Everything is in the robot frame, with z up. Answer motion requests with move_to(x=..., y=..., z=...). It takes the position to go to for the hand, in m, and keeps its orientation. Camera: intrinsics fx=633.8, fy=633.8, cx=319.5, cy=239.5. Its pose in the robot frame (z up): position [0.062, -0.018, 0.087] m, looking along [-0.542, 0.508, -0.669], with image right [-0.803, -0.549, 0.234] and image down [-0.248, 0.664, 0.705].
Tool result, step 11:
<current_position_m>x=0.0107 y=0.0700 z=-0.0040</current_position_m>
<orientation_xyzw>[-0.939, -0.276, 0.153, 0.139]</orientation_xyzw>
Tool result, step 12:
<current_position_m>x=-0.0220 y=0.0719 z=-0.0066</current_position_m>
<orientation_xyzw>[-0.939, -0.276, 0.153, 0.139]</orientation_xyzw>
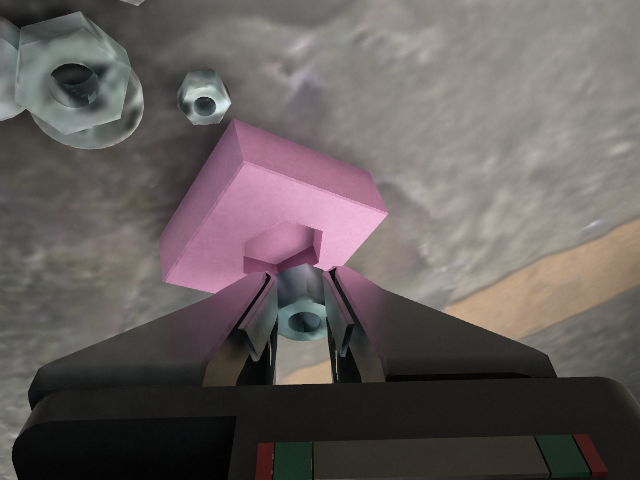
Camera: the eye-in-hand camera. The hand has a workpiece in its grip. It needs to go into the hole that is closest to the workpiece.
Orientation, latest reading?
[-0.939, -0.276, 0.153, 0.139]
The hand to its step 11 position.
move_to(x=0.0107, y=0.0700, z=-0.0040)
